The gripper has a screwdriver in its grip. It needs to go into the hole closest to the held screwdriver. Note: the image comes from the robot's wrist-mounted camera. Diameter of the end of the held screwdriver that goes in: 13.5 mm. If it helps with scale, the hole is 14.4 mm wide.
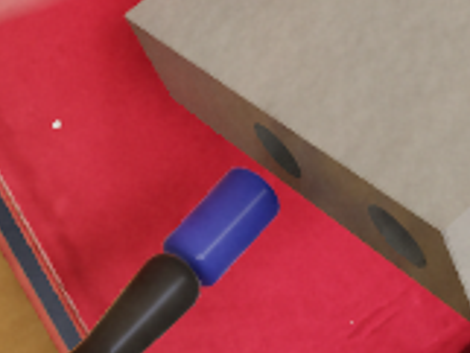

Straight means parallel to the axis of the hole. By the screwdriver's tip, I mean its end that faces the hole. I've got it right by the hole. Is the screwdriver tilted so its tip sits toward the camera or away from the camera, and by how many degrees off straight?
Tip away from the camera, 13°
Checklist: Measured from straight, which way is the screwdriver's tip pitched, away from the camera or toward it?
The tip is pitched 13° away from the camera.
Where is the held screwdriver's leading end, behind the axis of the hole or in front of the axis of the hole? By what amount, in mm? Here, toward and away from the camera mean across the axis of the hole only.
Hard to tell from this view: probably between 3 mm in front and 8 mm behind. A closer look or another angle would help.
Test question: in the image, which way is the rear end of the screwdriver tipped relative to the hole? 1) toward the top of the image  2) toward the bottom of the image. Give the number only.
2
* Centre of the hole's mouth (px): [277, 150]
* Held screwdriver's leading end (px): [257, 187]
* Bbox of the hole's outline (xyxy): [254, 123, 301, 178]
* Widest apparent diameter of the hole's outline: 71 px
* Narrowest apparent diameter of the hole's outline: 17 px
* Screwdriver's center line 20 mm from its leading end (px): [196, 255]
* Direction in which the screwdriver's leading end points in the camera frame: [0.66, -0.65, 0.38]
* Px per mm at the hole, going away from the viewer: 1.2
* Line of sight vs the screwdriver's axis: 65°
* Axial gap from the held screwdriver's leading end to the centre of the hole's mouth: 7 mm
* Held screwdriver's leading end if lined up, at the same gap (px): [250, 173]
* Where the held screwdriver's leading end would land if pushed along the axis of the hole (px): [284, 165]
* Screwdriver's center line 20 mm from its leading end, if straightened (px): [183, 249]
